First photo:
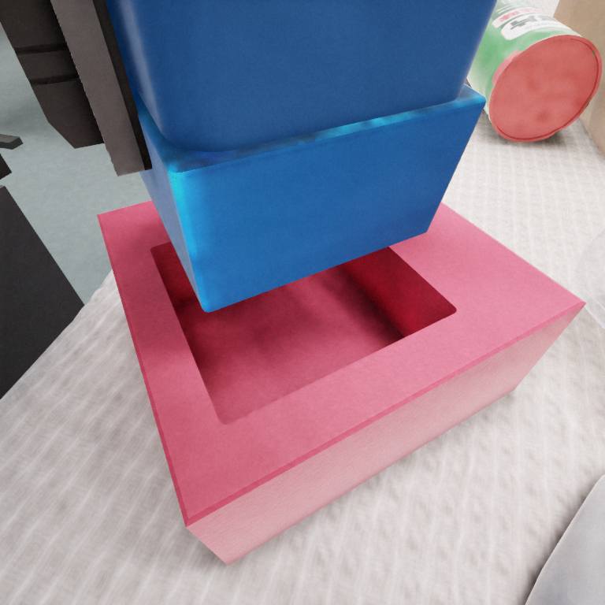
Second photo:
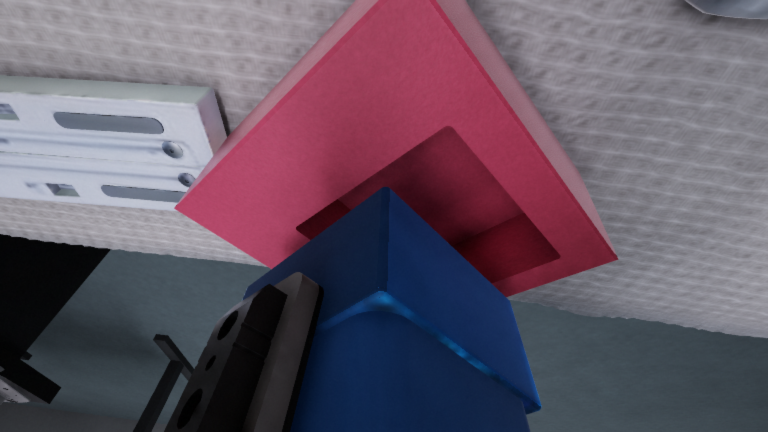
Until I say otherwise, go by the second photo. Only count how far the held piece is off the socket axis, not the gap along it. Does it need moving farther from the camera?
No.
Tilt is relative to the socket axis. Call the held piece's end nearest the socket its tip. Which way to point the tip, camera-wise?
Toward the camera.
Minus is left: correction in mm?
14.8 mm
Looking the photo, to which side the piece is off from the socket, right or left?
Left
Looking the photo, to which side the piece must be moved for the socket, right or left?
Right
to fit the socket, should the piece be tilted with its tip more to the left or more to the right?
right
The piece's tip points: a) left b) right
a
